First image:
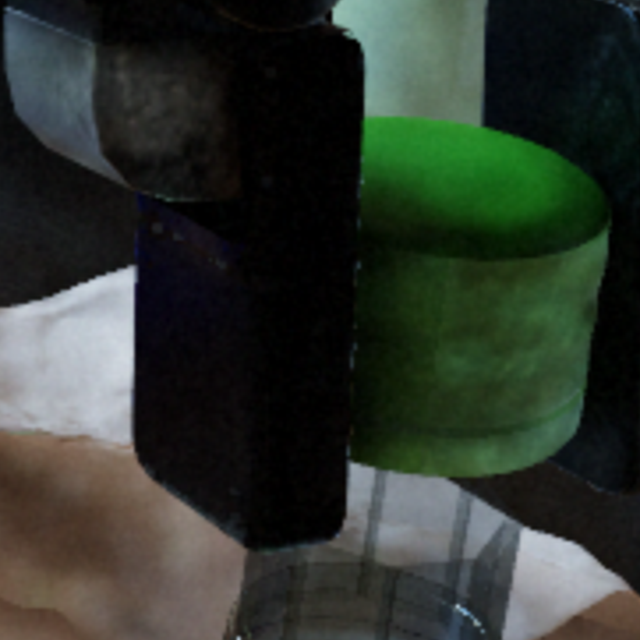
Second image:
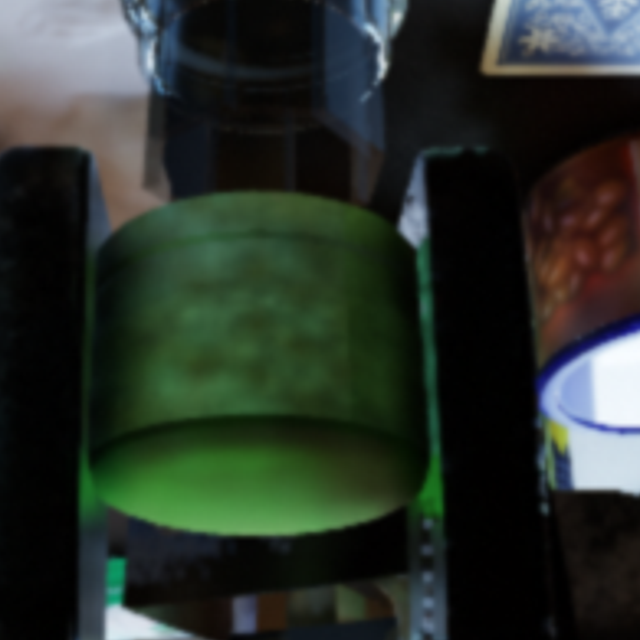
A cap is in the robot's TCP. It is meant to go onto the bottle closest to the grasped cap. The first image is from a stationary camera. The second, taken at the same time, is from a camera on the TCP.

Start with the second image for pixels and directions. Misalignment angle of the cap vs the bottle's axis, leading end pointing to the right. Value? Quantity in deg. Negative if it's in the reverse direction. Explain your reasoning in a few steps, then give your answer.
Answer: Leading end at (257, 275)
10 mm back along its center line: (257, 390)
If it were straight, that would be at (255, 390)
The difference has a component of 2.1 px to the right
At about 13.53 px/mm, that's 2.1 / 13.53 = 0.2 mm
Its back end leans asin(0.2 / 10) = 1° that way, so its leading end points to the left
So: -1

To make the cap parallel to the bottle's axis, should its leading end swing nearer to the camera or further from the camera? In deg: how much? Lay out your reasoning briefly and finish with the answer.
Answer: If it were straight, the cap would be seen about 61° from end-on
It's seen about 61° from end-on
Its back end leans 61 - 61 = 0°
So: 0°
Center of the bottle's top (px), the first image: (389, 507)
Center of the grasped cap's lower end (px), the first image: (409, 394)
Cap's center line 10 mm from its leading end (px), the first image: (427, 275)
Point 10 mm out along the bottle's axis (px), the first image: (407, 391)
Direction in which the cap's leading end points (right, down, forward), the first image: [-0.10, 0.93, 0.36]
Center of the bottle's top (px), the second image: (261, 172)
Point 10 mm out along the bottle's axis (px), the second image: (259, 278)
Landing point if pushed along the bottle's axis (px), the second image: (258, 172)
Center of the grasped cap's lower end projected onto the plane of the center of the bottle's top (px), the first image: (391, 506)
